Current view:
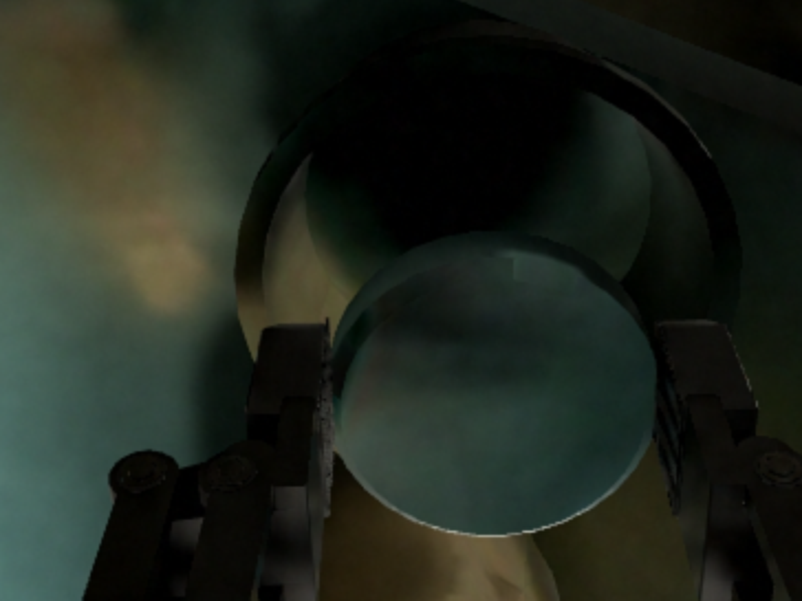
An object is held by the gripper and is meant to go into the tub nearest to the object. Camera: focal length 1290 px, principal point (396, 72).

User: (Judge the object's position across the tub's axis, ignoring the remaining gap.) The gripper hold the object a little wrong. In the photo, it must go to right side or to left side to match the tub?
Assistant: Right side
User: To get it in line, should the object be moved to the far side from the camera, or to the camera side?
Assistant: To the camera side, 8 mm.
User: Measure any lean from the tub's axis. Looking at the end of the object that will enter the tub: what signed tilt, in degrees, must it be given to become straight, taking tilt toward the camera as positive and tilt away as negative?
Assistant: -2°
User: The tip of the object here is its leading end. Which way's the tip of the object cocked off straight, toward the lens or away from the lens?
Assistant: Toward
